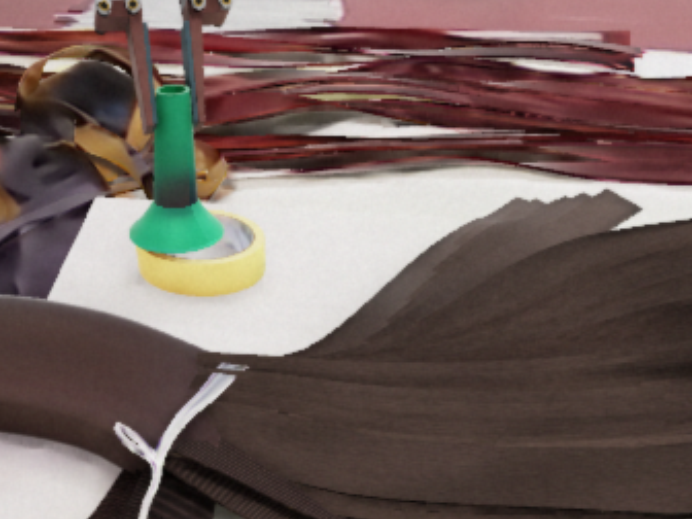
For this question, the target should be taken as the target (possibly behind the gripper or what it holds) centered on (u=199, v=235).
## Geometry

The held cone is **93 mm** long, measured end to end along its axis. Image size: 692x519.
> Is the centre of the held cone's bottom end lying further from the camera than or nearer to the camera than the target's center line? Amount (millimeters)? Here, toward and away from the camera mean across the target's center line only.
Can't tell exactly from this view: probably between 14.0 mm nearer and 1.0 mm further. I'd look again from closer, or from another side.
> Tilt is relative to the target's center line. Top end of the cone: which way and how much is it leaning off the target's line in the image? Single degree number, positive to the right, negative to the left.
-2.0°
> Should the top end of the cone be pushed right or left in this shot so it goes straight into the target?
Right.
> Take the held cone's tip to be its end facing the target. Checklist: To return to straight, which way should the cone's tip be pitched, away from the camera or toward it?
The tip should be pitched 2.1° away from the camera.
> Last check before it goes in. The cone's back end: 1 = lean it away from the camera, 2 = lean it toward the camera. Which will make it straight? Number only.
2
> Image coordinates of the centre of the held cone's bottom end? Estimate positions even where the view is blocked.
(176, 233)
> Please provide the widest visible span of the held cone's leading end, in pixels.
94
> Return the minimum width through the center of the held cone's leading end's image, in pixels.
38
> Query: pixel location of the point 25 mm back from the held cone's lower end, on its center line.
(175, 197)
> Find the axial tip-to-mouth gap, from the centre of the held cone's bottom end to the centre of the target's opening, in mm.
4.4
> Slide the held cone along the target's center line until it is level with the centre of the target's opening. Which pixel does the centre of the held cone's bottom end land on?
(176, 239)
